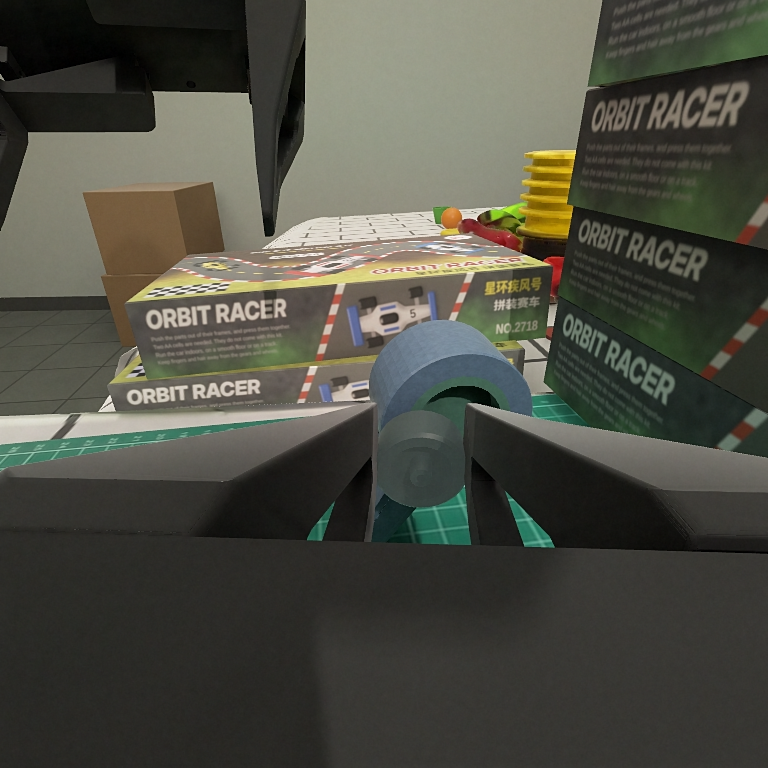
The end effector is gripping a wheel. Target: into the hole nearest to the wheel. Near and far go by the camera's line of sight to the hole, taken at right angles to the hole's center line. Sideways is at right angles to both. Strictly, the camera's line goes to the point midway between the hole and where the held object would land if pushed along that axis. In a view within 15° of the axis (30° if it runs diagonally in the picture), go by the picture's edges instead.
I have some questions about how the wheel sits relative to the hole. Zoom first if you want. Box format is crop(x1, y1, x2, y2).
crop(260, 310, 530, 580)
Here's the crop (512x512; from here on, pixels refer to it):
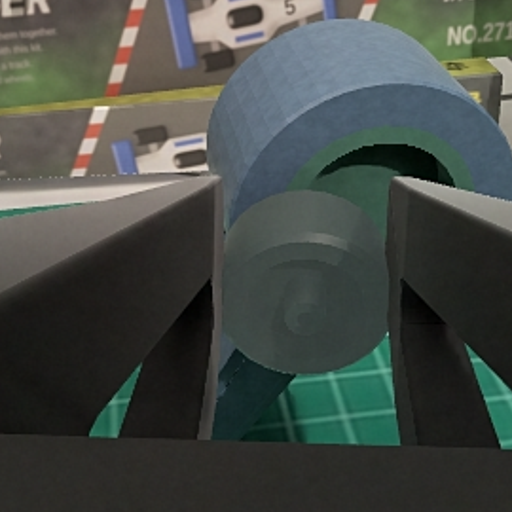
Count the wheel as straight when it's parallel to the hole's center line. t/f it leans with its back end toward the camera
true
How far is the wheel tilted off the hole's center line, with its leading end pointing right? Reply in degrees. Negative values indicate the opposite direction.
11.4
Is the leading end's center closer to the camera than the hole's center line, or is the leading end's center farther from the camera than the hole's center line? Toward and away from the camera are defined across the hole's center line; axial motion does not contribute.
Closer
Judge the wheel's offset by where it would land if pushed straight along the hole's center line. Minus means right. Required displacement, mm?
-11.1 mm
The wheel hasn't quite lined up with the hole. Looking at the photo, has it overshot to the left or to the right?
It has overshot to the left.
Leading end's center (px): [304, 257]
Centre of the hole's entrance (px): [376, 218]
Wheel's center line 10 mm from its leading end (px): [304, 305]
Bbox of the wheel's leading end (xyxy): [222, 186, 386, 322]
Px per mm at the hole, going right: 7.1
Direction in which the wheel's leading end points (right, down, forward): [0.06, -0.45, 0.89]
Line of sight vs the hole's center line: 37.4°
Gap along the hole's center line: 8.9 mm
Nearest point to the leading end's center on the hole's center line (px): [397, 254]
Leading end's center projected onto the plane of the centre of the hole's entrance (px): [289, 220]
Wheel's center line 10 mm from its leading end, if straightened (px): [323, 305]
